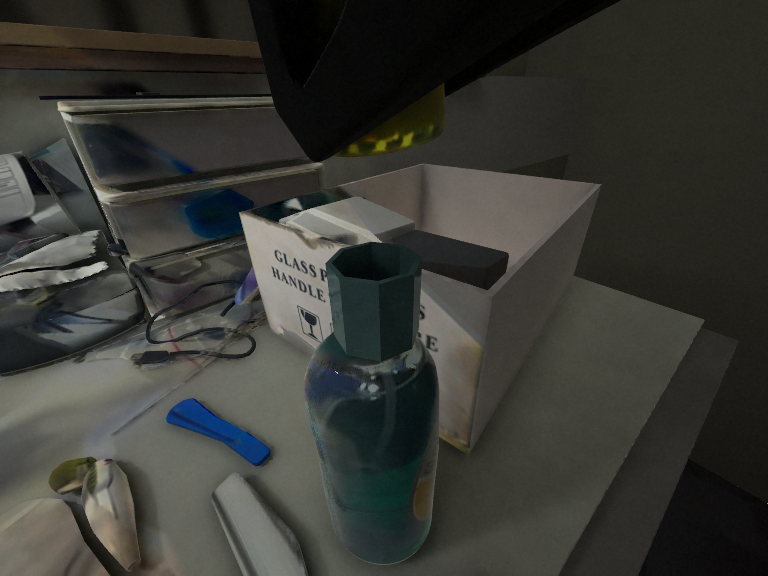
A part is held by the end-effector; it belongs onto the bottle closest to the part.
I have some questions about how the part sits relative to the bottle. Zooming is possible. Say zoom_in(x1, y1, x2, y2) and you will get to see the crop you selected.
zoom_in(240, 80, 490, 330)
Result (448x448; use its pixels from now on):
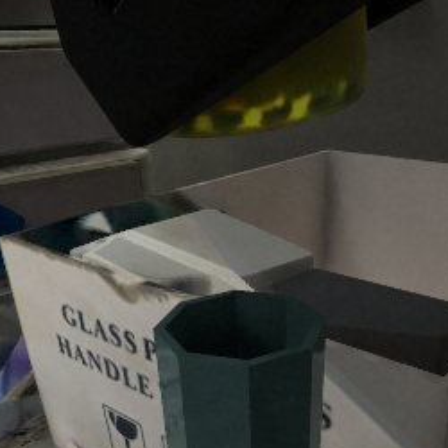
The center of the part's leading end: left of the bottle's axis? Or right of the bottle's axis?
right
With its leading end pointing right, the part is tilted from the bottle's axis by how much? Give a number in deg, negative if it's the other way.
7
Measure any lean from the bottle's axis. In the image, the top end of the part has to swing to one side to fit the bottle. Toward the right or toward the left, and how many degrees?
Toward the right, 7°
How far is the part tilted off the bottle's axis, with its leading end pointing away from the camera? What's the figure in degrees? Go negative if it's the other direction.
5
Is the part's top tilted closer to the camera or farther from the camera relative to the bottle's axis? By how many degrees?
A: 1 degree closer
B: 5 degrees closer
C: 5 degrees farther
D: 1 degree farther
B
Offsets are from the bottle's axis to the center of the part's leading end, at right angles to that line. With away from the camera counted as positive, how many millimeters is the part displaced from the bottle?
6.9 mm
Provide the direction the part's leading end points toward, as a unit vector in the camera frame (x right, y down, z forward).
[0.13, 0.81, 0.58]
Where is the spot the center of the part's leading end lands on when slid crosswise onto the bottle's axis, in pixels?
x=233, y=114
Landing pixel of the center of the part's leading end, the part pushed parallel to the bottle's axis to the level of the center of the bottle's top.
x=254, y=302
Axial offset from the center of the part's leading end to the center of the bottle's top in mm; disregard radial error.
26.3 mm
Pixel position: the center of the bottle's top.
x=241, y=323
